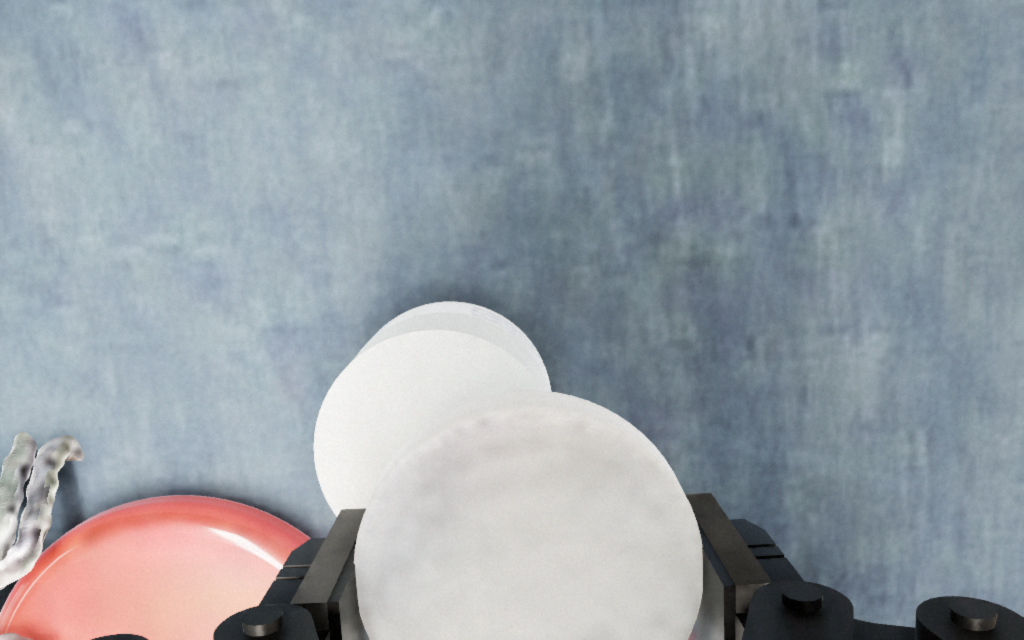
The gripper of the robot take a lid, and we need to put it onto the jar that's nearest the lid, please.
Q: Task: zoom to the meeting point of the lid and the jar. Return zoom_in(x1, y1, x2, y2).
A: zoom_in(190, 10, 820, 640)
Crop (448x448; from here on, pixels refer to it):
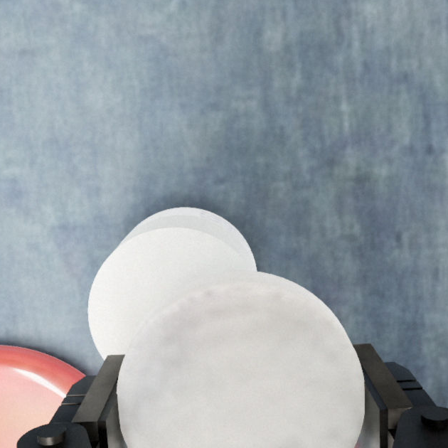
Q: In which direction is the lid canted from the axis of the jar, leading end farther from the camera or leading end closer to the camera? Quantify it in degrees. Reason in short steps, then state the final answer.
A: If it were straight, the lid would be seen about 24° from end-on
It's seen about 25° from end-on
Its back end leans 25 - 24 = 1° farther from the camera, so its leading end points closer to the camera
=> 1 deg closer
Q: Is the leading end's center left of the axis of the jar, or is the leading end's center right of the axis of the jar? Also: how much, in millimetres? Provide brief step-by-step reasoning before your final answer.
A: Leading end at [240, 382], jar at [175, 313]
Gap along the axis ≈ 33.2 mm
Pushed straight on, it lands at [237, 333]
Its miss has a component of 63.9 px right
Scale that way ≈ 3.63 px/mm
Offset = 63.9 / 3.63 = 17.6 mm
=> 17.6 mm right
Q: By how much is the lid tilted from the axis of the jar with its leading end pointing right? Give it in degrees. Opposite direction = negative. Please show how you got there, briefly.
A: Leading end at [240, 382]
10 mm back along its center line: [241, 403]
If it were straight, that would be at [241, 402]
The difference has a component of 0.0 px right
At about 4.83 px/mm, that's 0.0 / 4.83 = 0.0 mm
Its back end leans asin(0.0 / 10) = 0° that way
=> 0
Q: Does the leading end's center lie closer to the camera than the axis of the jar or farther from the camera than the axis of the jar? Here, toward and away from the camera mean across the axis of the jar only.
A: farther
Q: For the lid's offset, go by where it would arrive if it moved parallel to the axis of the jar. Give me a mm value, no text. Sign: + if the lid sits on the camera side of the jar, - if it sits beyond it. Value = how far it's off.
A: -3.7
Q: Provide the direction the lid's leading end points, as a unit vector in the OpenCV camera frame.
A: [0.00, -0.18, 0.98]
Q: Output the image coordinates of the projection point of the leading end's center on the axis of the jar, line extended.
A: [163, 359]
